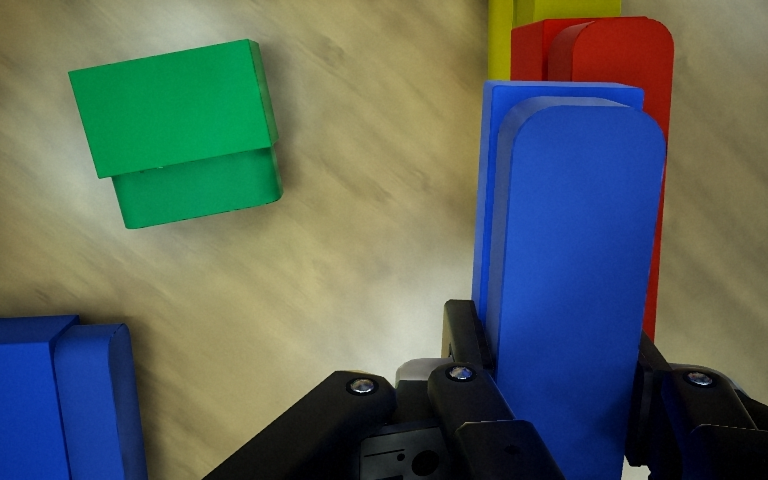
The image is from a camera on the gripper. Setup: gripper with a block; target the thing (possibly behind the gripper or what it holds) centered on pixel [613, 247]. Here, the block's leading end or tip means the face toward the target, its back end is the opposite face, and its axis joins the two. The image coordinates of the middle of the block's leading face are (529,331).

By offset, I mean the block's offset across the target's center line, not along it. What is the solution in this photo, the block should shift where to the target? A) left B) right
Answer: B
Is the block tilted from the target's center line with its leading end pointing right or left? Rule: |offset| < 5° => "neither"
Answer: right
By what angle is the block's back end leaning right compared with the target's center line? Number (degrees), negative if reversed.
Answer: -6
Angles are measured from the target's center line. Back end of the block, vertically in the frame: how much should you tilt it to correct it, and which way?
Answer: 3°, up
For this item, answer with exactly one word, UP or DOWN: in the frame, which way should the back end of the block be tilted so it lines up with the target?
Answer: UP
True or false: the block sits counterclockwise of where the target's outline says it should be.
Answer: False.
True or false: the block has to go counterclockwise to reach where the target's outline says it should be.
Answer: True.
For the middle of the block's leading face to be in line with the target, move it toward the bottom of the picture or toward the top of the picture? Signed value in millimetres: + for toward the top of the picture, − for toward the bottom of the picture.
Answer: 18
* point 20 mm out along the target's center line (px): (644,266)
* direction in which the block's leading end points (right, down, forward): [0.04, -0.29, 0.96]
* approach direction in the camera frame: [-0.06, -0.24, 0.97]
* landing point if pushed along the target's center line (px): (512,308)
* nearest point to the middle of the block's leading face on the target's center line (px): (641,264)
